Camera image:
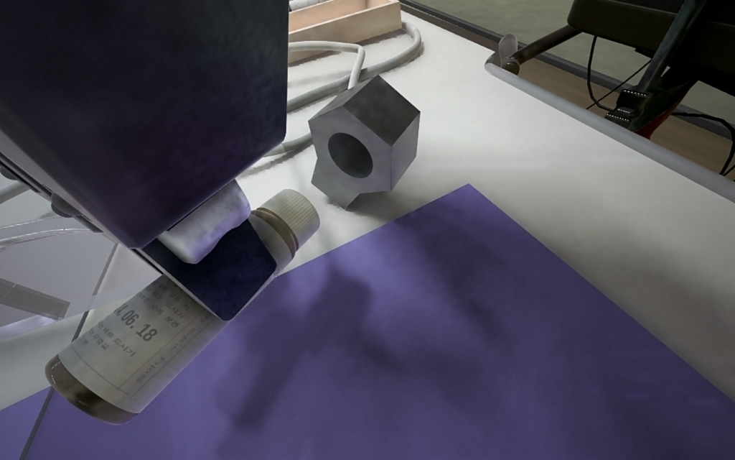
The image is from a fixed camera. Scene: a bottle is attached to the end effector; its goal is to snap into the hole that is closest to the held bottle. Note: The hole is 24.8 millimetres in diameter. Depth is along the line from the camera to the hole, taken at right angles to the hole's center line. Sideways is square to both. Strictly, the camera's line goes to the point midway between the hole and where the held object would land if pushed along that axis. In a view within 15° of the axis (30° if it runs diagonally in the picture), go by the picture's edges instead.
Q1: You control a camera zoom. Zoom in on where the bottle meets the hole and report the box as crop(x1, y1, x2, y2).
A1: crop(40, 10, 390, 360)
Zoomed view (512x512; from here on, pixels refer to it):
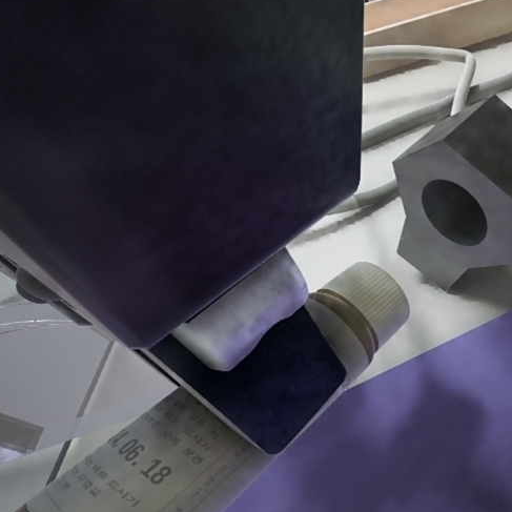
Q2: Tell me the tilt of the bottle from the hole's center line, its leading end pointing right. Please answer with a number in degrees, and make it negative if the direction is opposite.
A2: 5
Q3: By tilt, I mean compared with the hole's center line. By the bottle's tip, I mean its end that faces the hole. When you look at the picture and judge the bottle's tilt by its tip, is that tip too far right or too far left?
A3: The tip is too far right.
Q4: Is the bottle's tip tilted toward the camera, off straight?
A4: No.
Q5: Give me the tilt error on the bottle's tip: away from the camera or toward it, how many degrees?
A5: Away from the camera, 5°
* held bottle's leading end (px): [381, 292]
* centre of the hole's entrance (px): [453, 214]
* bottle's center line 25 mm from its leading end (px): [312, 352]
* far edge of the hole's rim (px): [438, 231]
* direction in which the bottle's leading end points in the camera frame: [0.53, -0.62, 0.58]
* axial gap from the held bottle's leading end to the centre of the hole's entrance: 36.9 mm
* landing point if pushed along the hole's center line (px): [453, 215]
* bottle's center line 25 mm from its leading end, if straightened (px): [317, 360]
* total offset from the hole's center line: 0.5 mm
